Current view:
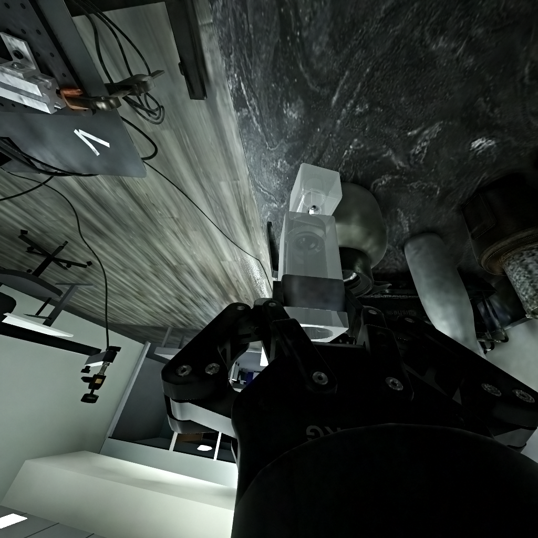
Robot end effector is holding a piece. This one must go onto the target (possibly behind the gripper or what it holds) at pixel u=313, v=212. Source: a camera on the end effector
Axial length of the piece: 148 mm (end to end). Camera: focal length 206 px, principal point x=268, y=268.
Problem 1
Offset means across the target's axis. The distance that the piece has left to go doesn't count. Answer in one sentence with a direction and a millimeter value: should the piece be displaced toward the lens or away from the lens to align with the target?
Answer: It should be displaced 2.3 mm away from the lens.
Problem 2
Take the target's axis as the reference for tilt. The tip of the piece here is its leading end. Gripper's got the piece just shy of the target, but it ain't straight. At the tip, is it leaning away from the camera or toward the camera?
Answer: Toward
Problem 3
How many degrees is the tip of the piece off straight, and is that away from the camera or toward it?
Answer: 3°, toward the camera
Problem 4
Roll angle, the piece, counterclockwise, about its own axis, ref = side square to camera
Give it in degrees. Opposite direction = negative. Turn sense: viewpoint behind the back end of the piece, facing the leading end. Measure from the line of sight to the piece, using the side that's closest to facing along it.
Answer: -14
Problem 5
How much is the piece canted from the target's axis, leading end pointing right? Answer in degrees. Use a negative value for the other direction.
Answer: -2
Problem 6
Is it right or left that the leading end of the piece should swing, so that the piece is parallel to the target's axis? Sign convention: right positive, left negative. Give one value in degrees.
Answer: +2
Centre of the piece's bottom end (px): x=305, y=230
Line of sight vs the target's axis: 40 degrees
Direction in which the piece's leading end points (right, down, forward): [0.07, -0.85, 0.52]
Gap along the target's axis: 28.2 mm
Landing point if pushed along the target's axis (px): x=305, y=211
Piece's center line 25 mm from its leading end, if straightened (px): x=304, y=248
